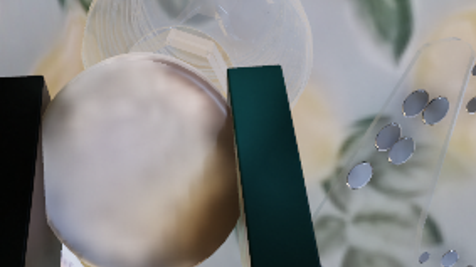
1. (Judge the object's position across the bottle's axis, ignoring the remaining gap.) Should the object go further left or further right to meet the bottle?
right
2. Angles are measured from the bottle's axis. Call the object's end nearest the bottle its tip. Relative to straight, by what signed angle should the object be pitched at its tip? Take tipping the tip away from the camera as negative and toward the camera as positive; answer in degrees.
+9°
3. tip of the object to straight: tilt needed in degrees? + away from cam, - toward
-9°
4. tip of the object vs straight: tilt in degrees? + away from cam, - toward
+9°
